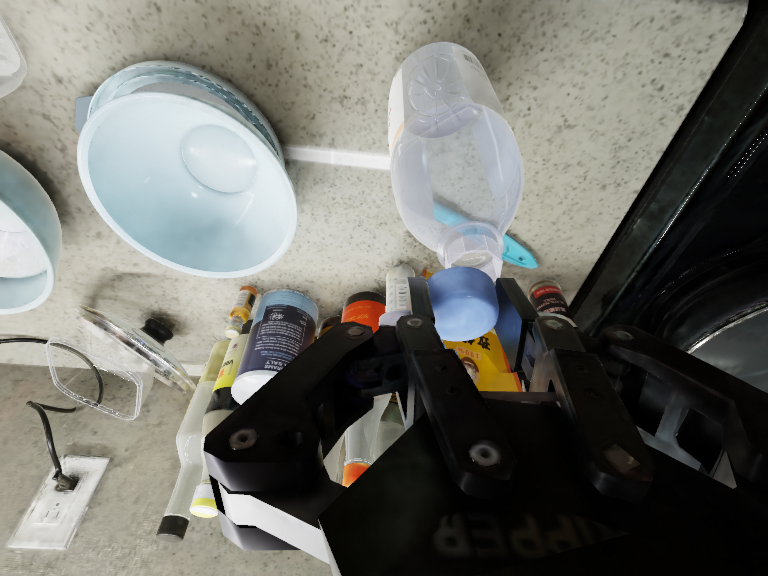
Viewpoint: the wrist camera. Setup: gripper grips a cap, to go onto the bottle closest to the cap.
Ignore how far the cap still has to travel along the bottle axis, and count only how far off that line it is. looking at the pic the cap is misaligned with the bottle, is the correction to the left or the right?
to the right

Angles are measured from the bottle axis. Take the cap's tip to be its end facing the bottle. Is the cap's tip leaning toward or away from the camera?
It's leaning toward the camera.

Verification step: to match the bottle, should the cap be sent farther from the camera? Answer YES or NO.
YES

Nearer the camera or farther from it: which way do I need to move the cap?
Farther from it.
